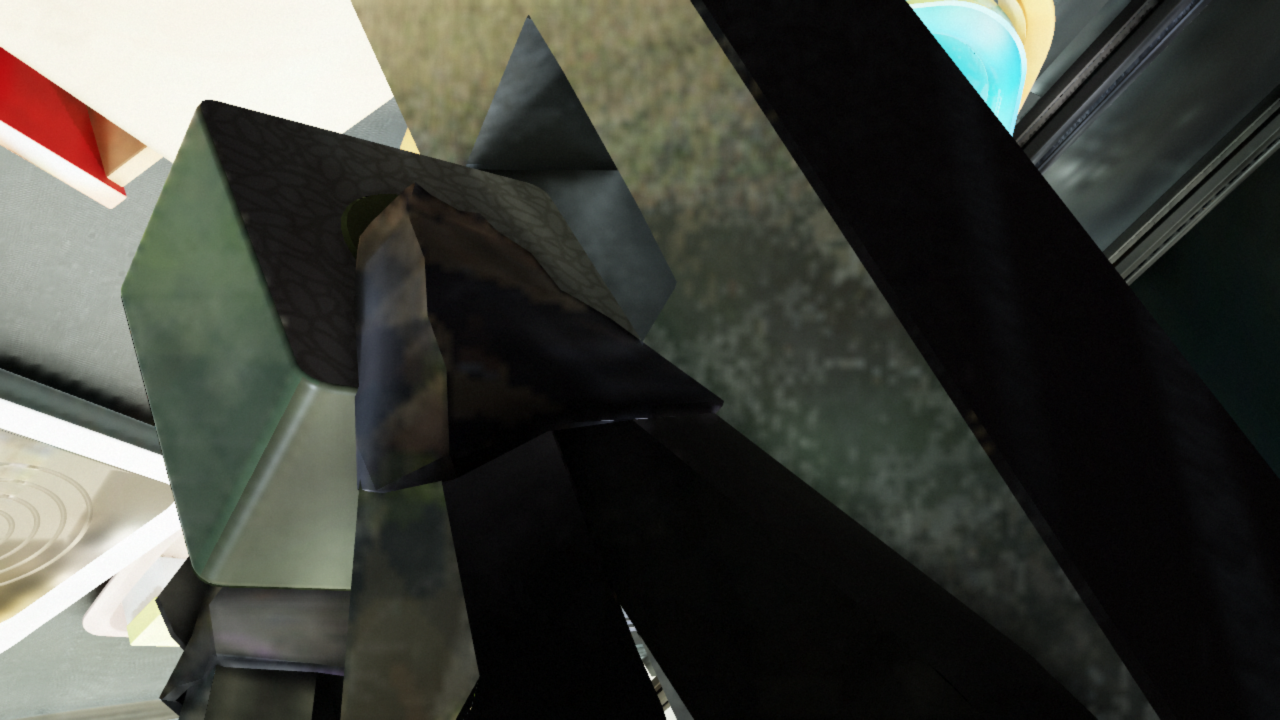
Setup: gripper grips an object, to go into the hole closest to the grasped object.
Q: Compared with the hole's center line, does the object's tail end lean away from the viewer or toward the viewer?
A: Toward
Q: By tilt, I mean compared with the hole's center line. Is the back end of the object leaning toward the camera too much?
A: Yes
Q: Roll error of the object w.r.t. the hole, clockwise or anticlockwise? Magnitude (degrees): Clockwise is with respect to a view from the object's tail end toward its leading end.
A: 9.5° anticlockwise
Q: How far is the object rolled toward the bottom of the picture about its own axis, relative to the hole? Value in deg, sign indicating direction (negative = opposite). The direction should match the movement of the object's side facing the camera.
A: -9.5
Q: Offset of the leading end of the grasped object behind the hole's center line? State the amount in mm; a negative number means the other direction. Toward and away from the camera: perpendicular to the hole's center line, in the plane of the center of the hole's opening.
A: -8.7
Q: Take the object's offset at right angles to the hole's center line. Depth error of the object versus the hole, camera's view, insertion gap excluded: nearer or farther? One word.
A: nearer
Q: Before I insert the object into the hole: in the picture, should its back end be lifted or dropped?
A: Dropped
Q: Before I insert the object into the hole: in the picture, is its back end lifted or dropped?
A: Lifted
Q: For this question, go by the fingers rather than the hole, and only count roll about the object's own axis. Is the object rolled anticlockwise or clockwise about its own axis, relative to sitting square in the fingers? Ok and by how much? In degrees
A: 9.8° anticlockwise
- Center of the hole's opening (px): (558, 218)
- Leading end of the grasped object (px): (564, 381)
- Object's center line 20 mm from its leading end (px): (383, 353)
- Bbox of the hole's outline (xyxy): [463, 10, 679, 432]
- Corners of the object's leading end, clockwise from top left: (544, 186), (702, 434), (585, 598), (456, 340)
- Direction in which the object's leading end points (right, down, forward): [0.77, 0.13, 0.63]
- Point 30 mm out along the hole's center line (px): (278, 222)
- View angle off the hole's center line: 59.9°
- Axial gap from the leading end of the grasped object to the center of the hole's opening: 5.4 mm
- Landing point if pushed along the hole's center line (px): (610, 377)
